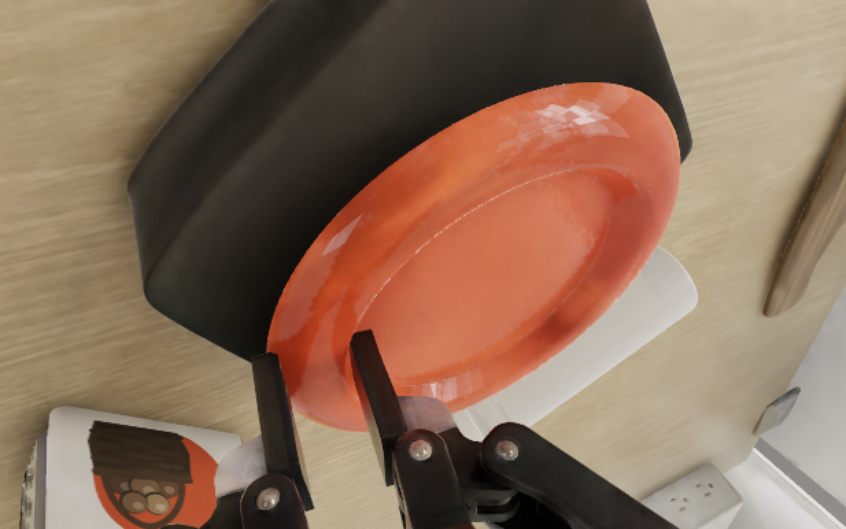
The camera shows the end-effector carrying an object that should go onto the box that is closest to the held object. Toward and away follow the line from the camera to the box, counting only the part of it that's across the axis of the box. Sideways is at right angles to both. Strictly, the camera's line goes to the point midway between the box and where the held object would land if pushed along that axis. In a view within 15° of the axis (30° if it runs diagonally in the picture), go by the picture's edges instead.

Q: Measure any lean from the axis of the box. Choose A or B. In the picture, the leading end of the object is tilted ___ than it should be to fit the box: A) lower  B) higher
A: B
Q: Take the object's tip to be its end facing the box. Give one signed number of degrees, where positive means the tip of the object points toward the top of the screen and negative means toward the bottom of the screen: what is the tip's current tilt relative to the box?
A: 7
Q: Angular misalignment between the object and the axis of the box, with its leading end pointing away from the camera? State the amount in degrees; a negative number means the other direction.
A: -11
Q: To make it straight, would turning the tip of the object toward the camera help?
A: No
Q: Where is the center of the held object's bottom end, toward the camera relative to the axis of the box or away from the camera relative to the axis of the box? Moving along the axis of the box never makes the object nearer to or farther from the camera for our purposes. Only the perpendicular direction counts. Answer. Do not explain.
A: Away
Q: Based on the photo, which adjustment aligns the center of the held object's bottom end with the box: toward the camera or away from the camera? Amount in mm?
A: Toward, 11.6 mm
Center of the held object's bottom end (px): (485, 285)
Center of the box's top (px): (470, 211)
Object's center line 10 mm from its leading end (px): (501, 307)
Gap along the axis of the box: 17.4 mm
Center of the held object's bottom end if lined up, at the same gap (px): (499, 236)
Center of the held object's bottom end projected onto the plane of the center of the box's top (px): (458, 258)
